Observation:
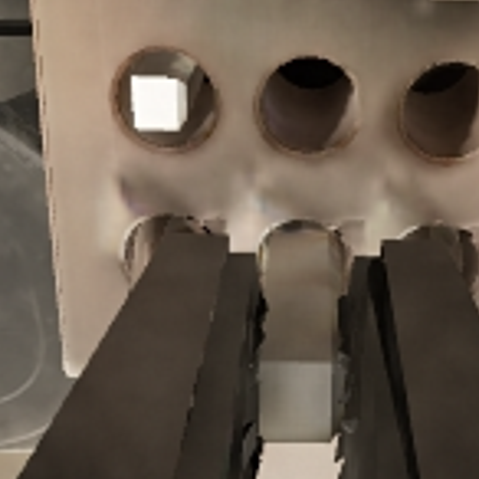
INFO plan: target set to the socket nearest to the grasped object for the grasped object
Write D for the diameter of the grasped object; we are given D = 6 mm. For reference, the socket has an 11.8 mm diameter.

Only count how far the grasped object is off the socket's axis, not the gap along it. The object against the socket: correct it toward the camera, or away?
toward the camera
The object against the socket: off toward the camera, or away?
away
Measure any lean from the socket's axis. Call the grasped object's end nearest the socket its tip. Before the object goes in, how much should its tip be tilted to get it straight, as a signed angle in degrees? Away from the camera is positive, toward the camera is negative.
-4.9°
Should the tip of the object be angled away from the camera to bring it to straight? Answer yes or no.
no
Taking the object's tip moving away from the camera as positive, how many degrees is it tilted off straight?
4.9°
